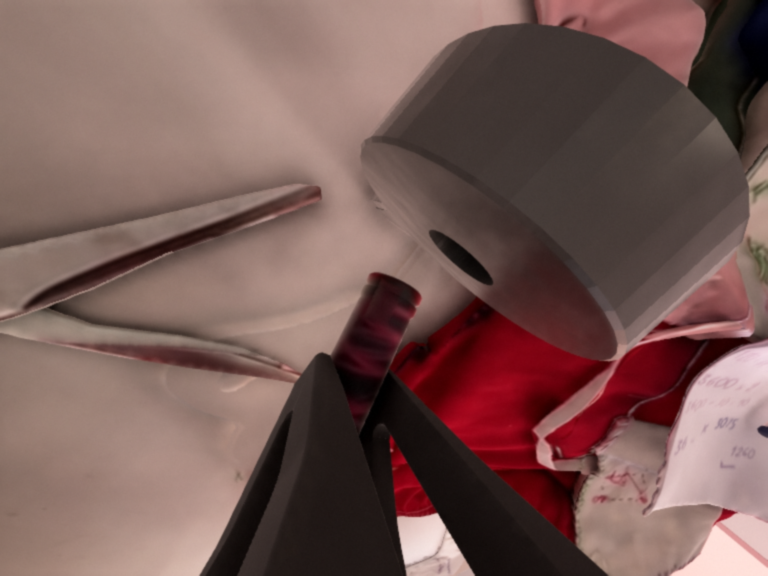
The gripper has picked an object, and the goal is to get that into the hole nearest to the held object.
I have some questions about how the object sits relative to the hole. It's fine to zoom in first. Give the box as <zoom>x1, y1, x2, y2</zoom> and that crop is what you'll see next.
<zoom>290, 170, 590, 470</zoom>
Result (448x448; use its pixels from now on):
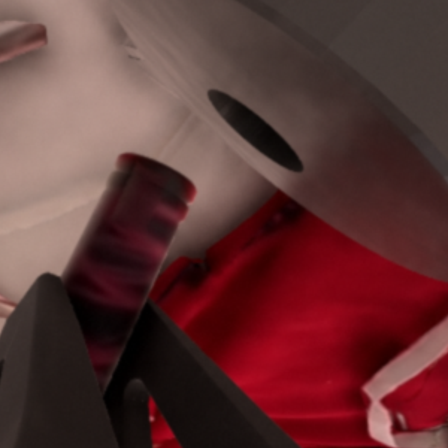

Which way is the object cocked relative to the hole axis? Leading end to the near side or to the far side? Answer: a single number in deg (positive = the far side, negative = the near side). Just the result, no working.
14

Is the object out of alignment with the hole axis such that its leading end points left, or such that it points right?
left

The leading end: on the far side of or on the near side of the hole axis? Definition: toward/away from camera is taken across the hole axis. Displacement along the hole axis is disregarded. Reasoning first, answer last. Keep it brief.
Leading end at (159, 170), hole at (252, 131)
Gap along the axis ≈ 16.3 mm
Pushed straight in, it lands at (214, 110)
Its miss has a component of 9.3 px to the far side
Scale that way ≈ 1.1 px/mm
Offset = 9.3 / 1.1 = 8.5 mm
Answer: far side

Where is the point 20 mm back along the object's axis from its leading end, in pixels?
(115, 261)

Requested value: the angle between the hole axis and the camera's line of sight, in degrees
78°

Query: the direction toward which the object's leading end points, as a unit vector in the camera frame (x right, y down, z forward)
[0.43, -0.89, 0.15]

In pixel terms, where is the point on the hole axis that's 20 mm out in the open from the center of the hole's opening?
(172, 215)

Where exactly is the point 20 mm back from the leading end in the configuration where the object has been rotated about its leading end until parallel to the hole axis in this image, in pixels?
(94, 240)

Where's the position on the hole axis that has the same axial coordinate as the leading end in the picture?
(187, 200)

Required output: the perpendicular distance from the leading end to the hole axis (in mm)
11.4 mm
